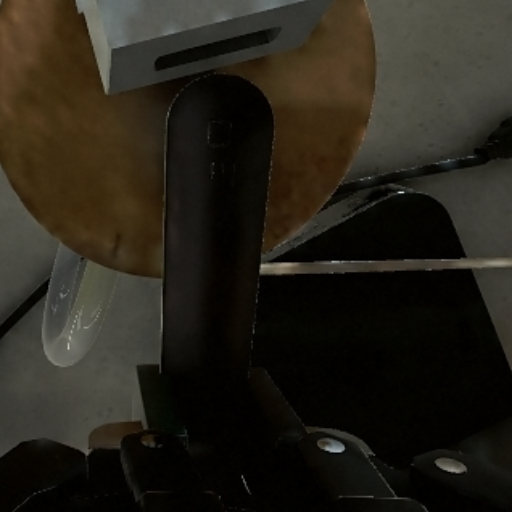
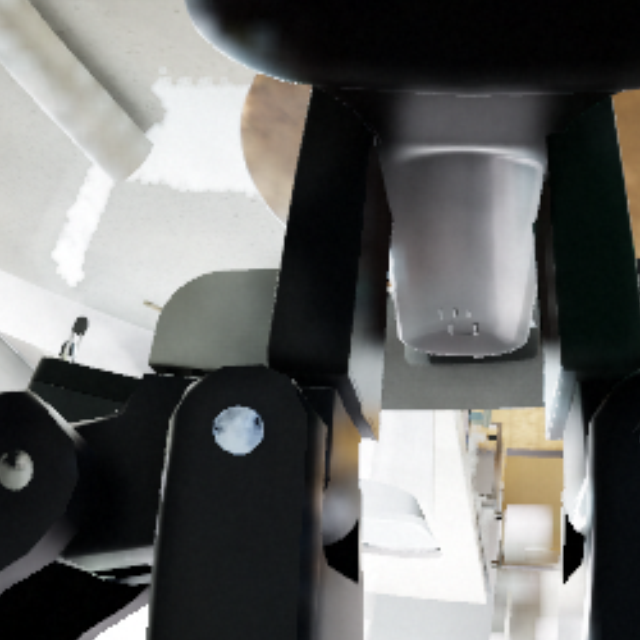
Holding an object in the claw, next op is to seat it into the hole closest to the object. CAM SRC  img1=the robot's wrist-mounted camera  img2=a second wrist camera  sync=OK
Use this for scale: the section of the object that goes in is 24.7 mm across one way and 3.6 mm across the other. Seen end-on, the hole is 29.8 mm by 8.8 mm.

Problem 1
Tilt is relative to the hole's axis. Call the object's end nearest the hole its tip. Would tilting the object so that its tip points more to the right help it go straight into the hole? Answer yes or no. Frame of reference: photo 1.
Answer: no
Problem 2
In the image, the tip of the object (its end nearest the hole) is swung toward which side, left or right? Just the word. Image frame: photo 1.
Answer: right
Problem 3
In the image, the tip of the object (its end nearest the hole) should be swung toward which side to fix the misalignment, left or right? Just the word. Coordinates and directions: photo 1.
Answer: left
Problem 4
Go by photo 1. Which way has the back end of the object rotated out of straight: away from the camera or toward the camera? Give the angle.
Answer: Away from the camera, 5°
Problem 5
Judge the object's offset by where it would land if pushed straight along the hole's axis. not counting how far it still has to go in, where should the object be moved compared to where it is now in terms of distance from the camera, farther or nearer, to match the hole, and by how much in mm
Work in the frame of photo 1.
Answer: farther, 2 mm
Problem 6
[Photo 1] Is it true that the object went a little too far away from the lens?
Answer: No
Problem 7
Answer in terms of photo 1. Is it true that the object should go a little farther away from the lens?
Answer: Yes
